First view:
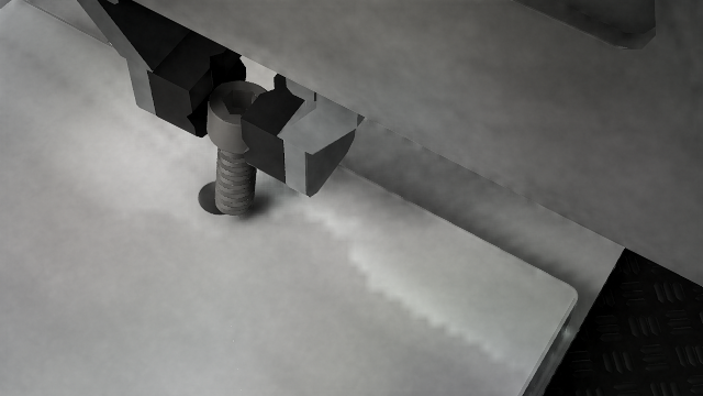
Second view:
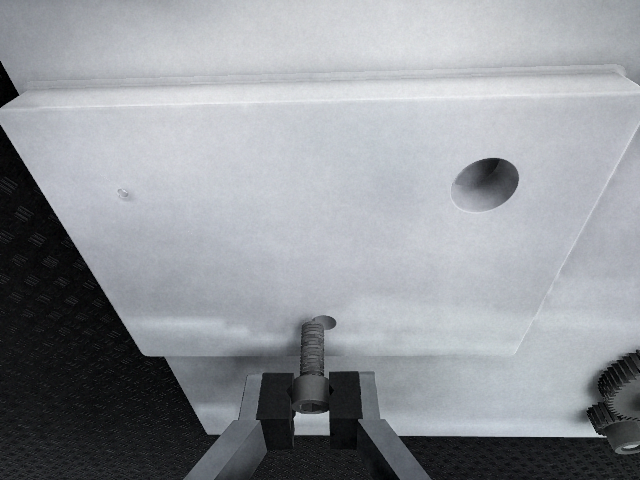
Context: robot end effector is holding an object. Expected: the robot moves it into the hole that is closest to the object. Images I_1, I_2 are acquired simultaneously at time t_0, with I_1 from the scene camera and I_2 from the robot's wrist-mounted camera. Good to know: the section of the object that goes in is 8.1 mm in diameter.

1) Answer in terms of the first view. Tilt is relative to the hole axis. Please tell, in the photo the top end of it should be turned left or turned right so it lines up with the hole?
left
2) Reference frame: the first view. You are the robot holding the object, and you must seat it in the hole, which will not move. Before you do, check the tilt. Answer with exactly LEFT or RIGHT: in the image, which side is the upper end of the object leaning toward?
RIGHT
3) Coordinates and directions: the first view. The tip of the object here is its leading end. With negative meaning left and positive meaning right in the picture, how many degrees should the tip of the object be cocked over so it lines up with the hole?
2.7°
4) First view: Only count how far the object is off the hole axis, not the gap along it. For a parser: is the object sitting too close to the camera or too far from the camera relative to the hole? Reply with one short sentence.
It is too close to the camera.
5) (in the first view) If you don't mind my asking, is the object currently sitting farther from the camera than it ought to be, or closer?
closer
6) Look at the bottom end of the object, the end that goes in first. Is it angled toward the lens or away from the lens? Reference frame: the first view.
toward
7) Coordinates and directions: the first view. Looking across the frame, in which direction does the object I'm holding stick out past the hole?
To the right.
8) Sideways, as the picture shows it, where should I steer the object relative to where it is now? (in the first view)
Further left
